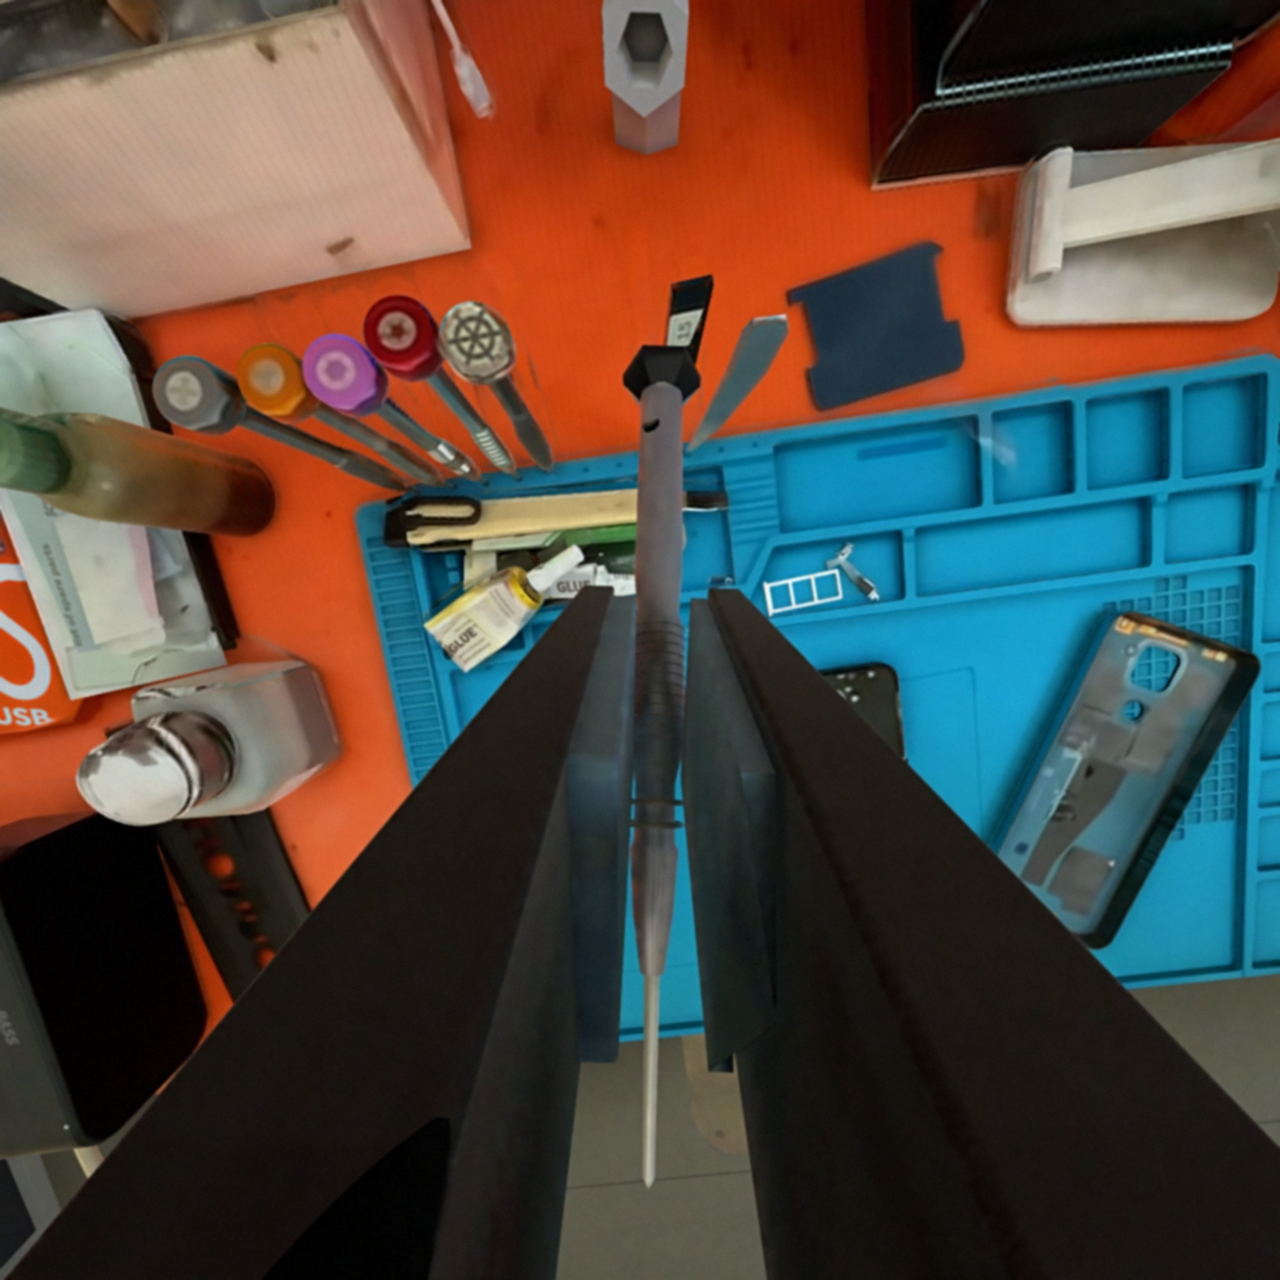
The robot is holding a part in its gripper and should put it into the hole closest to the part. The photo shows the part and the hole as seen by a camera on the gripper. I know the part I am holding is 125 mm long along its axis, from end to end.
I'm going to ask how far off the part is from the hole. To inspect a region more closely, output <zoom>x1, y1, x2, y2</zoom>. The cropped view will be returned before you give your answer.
<zoom>290, 0, 1040, 750</zoom>
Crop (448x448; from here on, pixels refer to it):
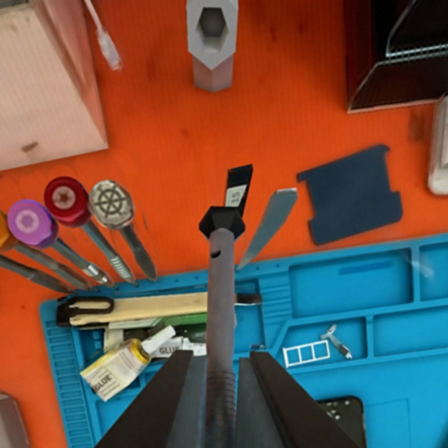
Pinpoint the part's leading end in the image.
(222, 222)
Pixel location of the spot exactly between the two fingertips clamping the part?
(219, 413)
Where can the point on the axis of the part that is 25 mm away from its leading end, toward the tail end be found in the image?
(221, 285)
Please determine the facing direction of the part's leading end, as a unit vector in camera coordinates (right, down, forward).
[0.03, -0.95, 0.32]
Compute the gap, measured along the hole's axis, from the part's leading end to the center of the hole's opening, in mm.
145
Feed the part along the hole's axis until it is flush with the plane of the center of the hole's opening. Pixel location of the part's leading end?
(224, 31)
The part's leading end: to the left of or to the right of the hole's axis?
right
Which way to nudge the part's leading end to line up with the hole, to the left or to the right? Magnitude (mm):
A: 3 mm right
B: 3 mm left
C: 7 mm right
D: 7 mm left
D
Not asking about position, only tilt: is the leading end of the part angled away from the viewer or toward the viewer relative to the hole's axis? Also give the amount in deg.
4.8° toward
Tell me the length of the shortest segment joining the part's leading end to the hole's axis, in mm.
7
